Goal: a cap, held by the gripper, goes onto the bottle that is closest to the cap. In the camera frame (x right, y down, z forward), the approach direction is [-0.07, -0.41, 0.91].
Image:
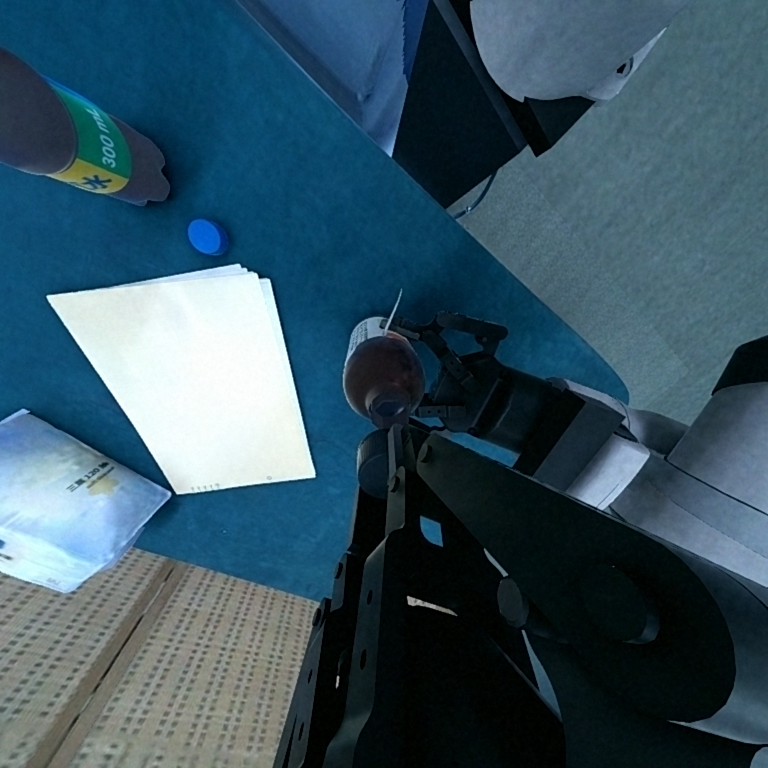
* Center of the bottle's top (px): [390, 416]
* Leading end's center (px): [385, 451]
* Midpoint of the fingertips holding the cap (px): [393, 470]
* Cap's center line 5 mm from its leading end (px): [386, 457]
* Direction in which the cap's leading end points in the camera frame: [-0.06, -0.39, 0.92]
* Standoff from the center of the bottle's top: 22.7 mm
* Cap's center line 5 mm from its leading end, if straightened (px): [386, 458]
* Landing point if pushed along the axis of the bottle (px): [383, 427]
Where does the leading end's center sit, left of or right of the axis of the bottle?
Left
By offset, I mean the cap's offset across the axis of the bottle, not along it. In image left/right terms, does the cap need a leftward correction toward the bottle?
No
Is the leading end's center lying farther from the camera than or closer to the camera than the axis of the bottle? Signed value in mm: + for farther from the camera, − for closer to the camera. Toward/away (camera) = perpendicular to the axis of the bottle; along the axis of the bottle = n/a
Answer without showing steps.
7.4
